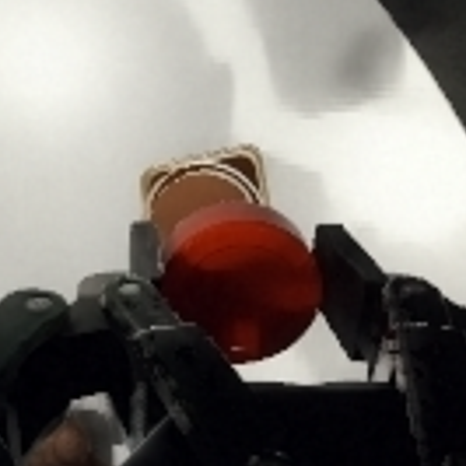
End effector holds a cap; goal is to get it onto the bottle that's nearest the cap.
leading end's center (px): (234, 272)
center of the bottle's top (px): (202, 226)
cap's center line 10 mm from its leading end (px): (239, 289)
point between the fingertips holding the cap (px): (233, 250)
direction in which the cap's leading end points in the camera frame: [-0.02, -0.41, 0.91]
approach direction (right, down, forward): [0.15, -0.16, 0.98]
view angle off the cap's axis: 29°
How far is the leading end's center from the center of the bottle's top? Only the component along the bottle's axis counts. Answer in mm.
Hard to tell when looking along the axis: roughly 0 to 18 mm. A look from the side would settle it.
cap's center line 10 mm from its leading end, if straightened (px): (233, 280)
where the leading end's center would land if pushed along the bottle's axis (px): (235, 264)
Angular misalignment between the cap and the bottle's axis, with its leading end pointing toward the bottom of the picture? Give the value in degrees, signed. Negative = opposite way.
-15
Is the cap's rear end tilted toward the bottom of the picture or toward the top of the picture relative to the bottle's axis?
down
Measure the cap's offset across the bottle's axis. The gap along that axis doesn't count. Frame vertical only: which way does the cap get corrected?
Toward the top
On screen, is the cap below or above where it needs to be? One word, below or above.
below
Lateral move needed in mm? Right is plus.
-10.3 mm
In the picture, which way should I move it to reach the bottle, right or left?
left
